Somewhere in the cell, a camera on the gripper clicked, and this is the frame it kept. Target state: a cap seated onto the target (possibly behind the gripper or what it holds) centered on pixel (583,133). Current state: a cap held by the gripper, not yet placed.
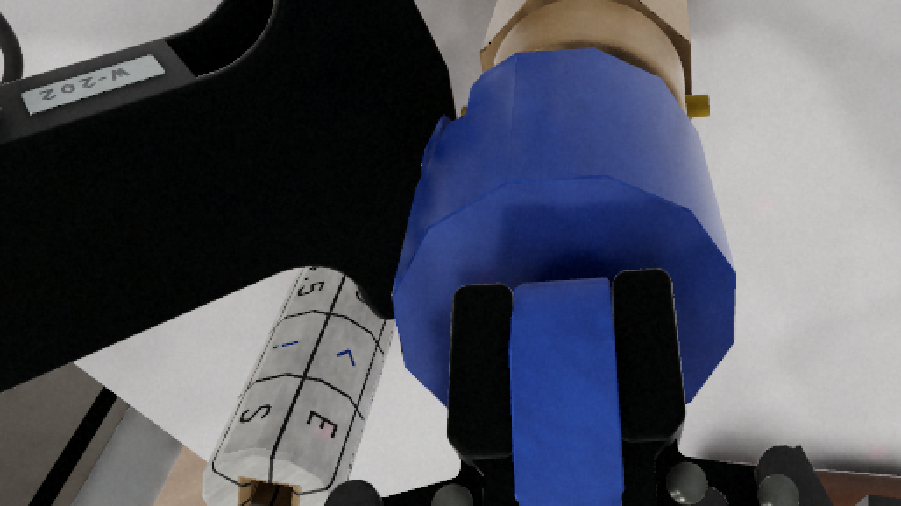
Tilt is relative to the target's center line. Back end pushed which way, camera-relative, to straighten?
Away from the camera.

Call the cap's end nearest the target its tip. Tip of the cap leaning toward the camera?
No

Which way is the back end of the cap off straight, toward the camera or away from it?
Toward the camera, by 3°.

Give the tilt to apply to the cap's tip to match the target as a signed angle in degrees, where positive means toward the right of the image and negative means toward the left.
+4°

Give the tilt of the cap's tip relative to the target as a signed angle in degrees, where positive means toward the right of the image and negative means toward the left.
-4°

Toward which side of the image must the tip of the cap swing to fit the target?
Right

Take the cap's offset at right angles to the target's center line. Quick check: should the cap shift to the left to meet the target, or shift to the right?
It should shift to the right.

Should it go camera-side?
Yes.

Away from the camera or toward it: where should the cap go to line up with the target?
Toward it

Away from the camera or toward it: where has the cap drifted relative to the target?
Away from it
